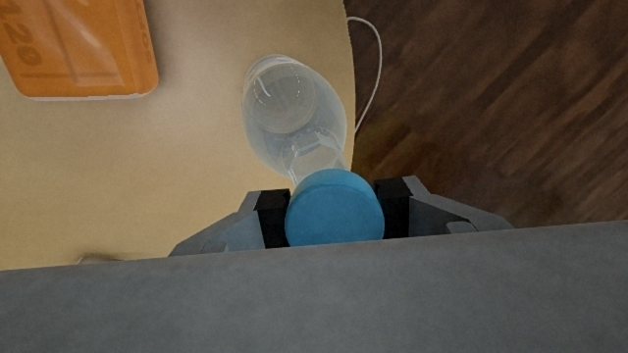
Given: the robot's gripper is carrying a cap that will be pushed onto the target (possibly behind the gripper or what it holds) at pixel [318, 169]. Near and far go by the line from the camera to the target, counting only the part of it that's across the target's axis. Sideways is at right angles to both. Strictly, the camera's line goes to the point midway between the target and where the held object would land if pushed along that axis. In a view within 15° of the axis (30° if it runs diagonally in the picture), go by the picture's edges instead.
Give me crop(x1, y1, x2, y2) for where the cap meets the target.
crop(230, 110, 390, 270)
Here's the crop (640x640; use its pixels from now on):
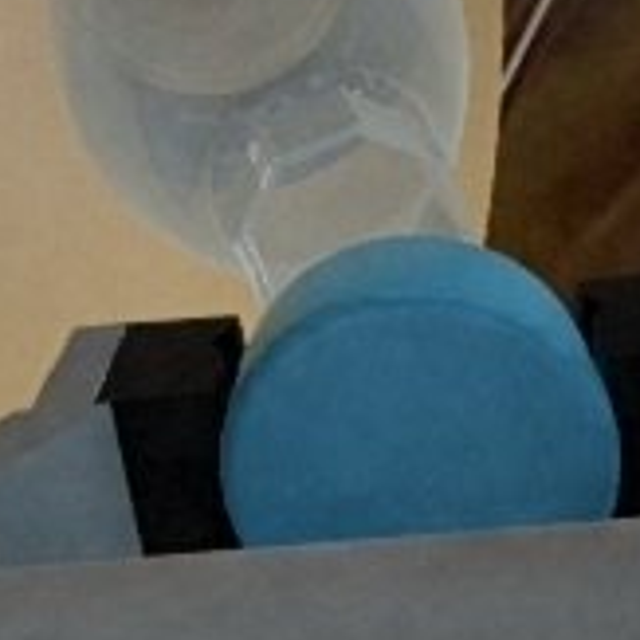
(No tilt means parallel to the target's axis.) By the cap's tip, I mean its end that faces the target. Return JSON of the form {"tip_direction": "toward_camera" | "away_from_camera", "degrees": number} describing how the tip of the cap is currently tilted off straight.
{"tip_direction": "away_from_camera", "degrees": 13}
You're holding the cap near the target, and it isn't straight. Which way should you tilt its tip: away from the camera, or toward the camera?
toward
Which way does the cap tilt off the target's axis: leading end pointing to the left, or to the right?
Right
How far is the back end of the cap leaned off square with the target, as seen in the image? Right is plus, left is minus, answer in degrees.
-9°
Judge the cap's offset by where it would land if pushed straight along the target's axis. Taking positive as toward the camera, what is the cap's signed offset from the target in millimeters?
-4.5 mm
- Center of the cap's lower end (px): (413,398)
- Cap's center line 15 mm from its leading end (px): (419,479)
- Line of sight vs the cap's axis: 24°
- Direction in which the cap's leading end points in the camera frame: [0.04, -0.31, 0.95]
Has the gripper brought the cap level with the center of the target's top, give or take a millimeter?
No
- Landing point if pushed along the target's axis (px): (356,280)
